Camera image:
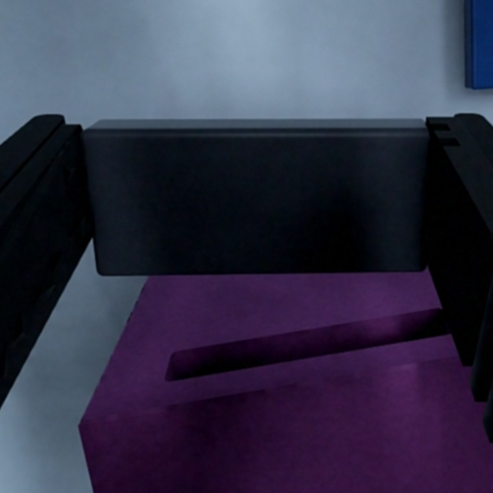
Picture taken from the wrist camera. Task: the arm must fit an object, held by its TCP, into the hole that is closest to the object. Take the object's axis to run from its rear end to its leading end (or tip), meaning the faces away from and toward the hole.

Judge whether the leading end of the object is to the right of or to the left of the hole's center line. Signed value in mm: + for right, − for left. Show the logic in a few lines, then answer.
Leading end at (264, 264), hole at (312, 342)
Gap along the axis ≈ 16.8 mm
Pushed straight in, it lands at (280, 376)
Its miss has a component of 35.6 px left
Scale that way ≈ 6.76 px/mm
Offset = 35.6 / 6.76 = 5.3 mm
=> -5.3
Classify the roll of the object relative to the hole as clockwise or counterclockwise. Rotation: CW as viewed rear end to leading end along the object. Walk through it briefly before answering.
Across its leading end, its midline runs from (103, 266) to (421, 262)
Matched to the hole, that would run from (100, 272) to (418, 257)
So it's rolled about 4° clockwise
=> Clockwise
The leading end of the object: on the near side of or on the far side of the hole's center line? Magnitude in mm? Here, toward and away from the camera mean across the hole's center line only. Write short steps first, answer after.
Leading end at (264, 264), hole at (312, 342)
Gap along the axis ≈ 16.8 mm
Pushed straight in, it lands at (280, 376)
Its miss has a component of 28.0 px to the near side
Scale that way ≈ 3.71 px/mm
Offset = 28.0 / 3.71 = 7.5 mm
=> Near side, 7.5 mm
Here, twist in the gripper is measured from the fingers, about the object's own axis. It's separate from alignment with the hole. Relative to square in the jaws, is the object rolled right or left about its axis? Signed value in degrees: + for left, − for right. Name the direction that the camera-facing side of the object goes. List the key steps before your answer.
Across its leading end, its midline runs from (103, 266) to (421, 262)
Square in the fingers, that would run from (103, 265) to (422, 262)
So it's rolled about 0°
=> 0
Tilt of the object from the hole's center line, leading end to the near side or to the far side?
Far side
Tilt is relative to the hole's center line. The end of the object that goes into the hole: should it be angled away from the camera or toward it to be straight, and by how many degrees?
Toward the camera, 6°
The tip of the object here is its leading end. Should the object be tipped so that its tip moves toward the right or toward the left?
Its tip should move toward the right.
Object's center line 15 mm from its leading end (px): (262, 158)
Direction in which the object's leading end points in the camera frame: [-0.01, 0.96, 0.29]
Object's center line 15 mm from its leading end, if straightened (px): (248, 156)
